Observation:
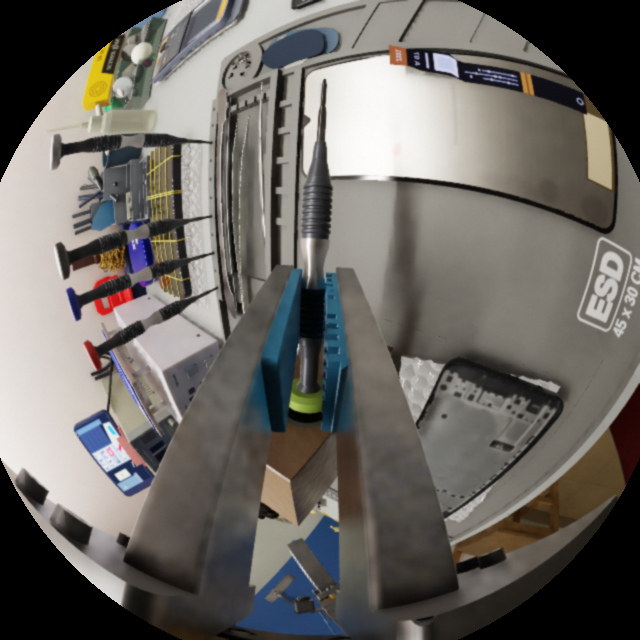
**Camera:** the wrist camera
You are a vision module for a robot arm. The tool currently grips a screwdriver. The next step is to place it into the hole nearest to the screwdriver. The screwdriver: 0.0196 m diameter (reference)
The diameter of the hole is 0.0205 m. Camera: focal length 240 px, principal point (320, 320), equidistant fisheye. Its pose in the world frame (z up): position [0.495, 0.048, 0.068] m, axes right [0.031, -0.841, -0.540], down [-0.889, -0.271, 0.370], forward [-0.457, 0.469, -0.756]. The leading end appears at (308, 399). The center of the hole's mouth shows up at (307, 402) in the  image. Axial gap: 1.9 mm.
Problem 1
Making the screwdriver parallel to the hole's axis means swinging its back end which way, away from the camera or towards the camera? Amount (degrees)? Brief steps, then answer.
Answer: If it were straight, the screwdriver would be seen about 44° from end-on
It's seen about 55° from end-on
Its back end leans 55 - 44 = 11° away from the camera, so its leading end points towards the camera
Answer: Towards, 11°
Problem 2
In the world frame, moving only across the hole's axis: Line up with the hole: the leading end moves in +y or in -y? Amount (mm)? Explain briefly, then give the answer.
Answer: Move right ≈ -0.4 mm, along [0.00, -0.82, -0.57]
Move away from the camera ≈ -0.3 mm, along [0.00, 0.57, -0.82]
y: -0.4 × -0.82 + -0.3 × 0.57 = 0.2 mm
Answer: +y, 0.2 mm
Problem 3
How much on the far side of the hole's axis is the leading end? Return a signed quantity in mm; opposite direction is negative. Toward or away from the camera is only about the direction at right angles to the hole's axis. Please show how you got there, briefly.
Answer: Leading end at (308, 399), hole at (307, 402)
Gap along the axis ≈ 1.9 mm
Pushed straight in, it lands at (308, 402)
Its miss has a component of 0.5 px away from the camera
Scale that way ≈ 1.82 px/mm
Offset = 0.5 / 1.82 = 0.3 mm
Answer: 0.3
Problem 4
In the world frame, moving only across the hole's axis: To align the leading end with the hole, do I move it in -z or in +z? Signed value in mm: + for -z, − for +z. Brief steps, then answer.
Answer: Move right ≈ -0.4 mm, along [0.00, -0.82, -0.57]
Move away from the camera ≈ -0.3 mm, along [0.00, 0.57, -0.82]
z: -0.4 × -0.57 + -0.3 × -0.82 = 0.5 mm
Answer: -0.5
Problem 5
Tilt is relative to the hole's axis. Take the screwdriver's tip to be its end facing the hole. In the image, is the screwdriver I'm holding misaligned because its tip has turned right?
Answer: No
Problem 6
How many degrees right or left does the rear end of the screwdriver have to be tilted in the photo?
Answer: 2° left.
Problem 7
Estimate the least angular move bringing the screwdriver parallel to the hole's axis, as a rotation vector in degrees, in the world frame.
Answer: [0, -10, -5]
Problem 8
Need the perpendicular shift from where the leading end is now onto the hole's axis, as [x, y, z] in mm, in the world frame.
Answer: [0.0, 0.2, 0.5]
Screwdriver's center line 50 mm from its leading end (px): (313, 266)
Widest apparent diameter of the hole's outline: 52 px
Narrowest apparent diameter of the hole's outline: 37 px
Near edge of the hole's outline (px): (307, 423)
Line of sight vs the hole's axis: 43°
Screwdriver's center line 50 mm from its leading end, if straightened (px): (309, 271)
